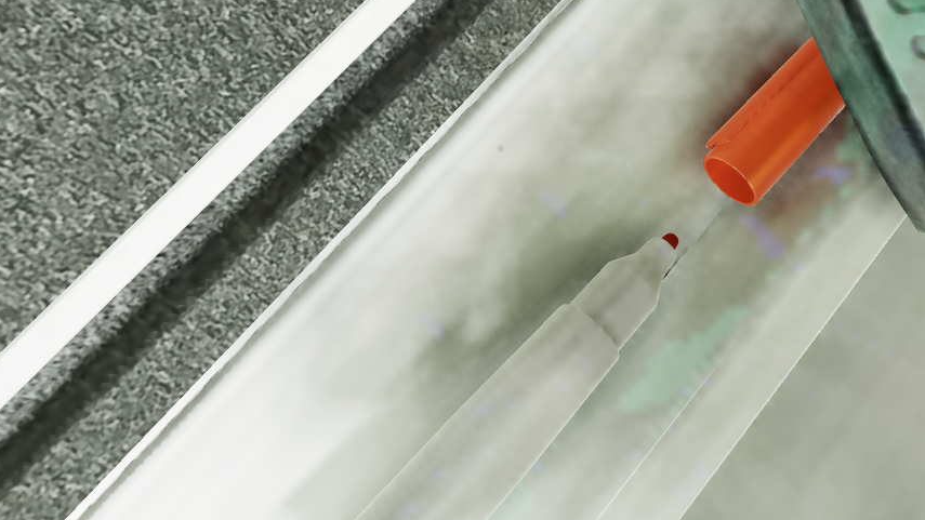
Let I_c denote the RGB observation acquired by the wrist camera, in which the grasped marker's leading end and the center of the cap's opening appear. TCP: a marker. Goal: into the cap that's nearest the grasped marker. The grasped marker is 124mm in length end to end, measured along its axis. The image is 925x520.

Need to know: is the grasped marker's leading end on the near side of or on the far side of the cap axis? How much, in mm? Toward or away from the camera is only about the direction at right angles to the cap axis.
Far side, 0.3 mm

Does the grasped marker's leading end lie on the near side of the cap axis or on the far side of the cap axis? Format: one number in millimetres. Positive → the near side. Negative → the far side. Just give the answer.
-0.3

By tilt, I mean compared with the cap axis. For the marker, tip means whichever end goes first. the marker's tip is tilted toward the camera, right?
no

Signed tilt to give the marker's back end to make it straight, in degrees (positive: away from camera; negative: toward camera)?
+11°

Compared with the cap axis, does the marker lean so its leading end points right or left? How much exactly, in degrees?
Left, 2 degrees

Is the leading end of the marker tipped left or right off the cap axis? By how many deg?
Left, 2 degrees
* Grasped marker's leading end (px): (674, 236)
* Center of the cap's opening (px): (729, 181)
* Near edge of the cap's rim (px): (738, 172)
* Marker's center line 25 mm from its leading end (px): (604, 314)
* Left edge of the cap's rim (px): (706, 160)
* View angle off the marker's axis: 62 degrees
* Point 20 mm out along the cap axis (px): (672, 240)
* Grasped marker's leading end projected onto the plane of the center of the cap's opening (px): (728, 180)
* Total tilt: 11 degrees
